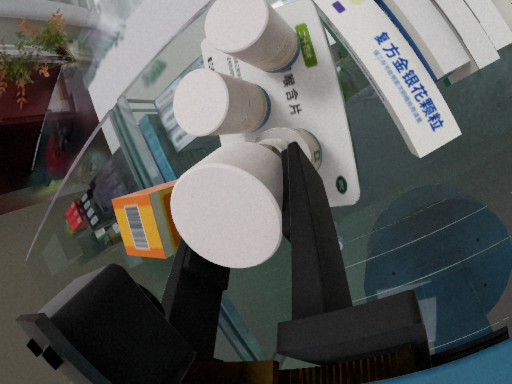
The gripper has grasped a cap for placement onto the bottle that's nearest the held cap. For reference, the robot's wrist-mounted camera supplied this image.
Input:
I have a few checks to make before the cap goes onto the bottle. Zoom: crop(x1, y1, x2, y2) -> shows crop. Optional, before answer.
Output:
crop(170, 90, 340, 260)
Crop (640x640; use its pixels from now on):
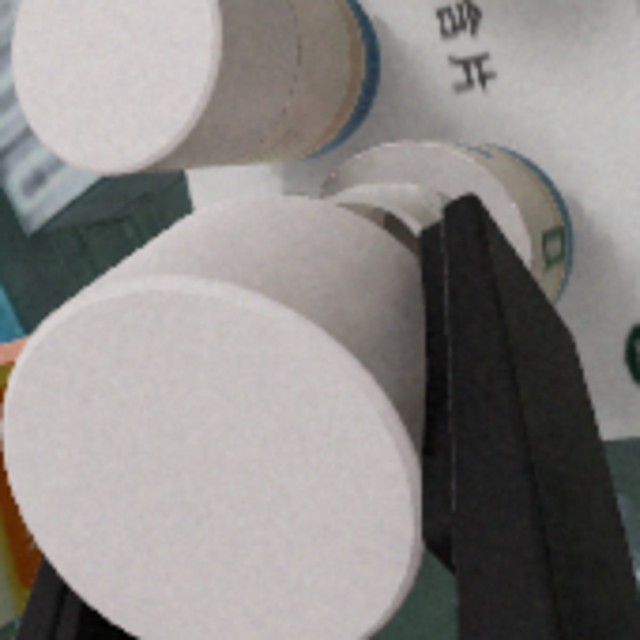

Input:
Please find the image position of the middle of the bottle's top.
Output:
(355, 285)

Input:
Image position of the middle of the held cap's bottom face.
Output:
(287, 373)

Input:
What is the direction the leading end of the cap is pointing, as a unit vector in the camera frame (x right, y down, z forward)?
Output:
[0.27, -0.42, 0.87]

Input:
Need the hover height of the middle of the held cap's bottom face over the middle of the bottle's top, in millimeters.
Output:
33.6

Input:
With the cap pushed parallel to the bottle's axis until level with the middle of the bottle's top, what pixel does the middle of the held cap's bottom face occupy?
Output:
(394, 320)

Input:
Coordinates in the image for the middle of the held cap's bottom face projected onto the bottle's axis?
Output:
(238, 327)

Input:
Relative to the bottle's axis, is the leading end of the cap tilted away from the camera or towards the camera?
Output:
away

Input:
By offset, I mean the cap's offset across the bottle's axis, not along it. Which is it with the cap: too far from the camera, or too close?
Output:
Too close to the camera, 3.5 mm.

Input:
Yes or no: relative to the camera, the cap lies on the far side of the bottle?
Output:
No

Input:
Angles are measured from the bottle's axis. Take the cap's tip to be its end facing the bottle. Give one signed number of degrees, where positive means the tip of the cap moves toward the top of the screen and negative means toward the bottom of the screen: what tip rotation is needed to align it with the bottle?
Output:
-14

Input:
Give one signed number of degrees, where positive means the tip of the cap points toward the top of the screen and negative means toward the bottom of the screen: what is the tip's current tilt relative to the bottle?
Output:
14

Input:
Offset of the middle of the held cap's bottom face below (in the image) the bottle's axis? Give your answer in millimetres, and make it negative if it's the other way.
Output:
6.7
